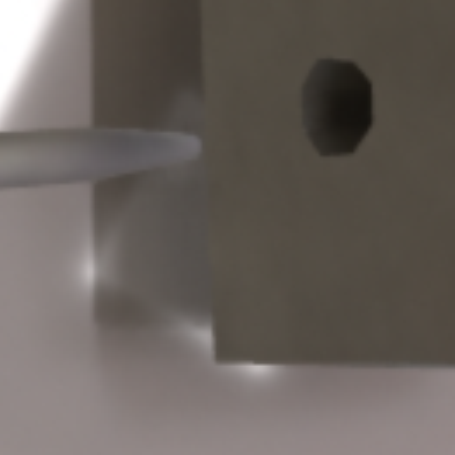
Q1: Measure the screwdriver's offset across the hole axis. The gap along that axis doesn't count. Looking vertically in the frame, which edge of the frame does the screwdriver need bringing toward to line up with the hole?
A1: The top edge
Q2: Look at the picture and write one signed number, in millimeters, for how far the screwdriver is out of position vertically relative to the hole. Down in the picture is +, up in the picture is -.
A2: +5 mm
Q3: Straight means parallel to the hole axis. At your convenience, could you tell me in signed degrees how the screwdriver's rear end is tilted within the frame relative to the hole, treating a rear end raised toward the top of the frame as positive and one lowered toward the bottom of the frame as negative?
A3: -3°
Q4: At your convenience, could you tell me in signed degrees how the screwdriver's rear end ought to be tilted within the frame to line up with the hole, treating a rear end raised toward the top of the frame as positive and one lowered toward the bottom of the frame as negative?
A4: +3°
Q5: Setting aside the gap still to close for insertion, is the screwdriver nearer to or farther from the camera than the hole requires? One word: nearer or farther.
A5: nearer
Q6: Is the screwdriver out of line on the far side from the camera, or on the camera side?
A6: On the camera side, 2 mm.
